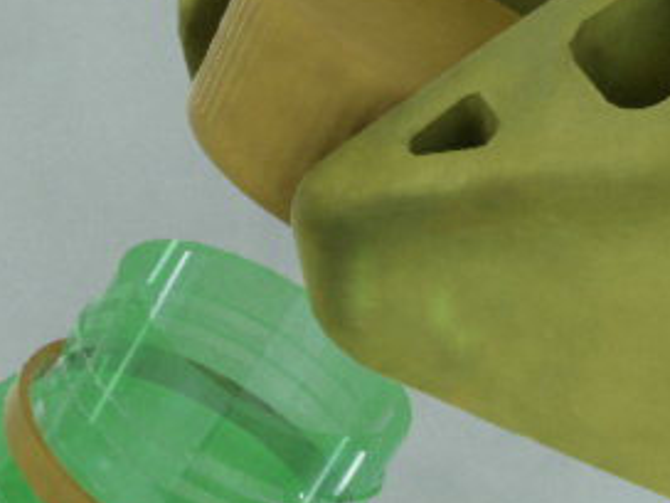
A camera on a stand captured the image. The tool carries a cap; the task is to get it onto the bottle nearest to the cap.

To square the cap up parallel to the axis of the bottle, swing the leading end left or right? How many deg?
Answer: left, 5.1°
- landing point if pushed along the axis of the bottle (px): (292, 304)
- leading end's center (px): (369, 178)
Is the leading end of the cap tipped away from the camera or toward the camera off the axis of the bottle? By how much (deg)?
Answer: away, 3.4°
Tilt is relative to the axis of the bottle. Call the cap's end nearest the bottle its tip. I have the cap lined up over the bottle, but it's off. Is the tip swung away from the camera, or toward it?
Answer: Away from the camera.
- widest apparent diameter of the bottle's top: 334 px
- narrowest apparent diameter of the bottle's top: 138 px
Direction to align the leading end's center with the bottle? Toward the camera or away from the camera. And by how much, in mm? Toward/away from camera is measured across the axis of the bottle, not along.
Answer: toward, 8 mm
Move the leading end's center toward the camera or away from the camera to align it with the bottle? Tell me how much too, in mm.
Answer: toward, 8 mm
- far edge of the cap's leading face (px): (405, 118)
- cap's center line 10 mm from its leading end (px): (426, 63)
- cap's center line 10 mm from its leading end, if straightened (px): (437, 67)
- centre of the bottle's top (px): (268, 341)
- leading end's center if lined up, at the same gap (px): (349, 209)
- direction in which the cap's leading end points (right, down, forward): [-0.41, 0.77, 0.49]
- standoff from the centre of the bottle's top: 12 mm
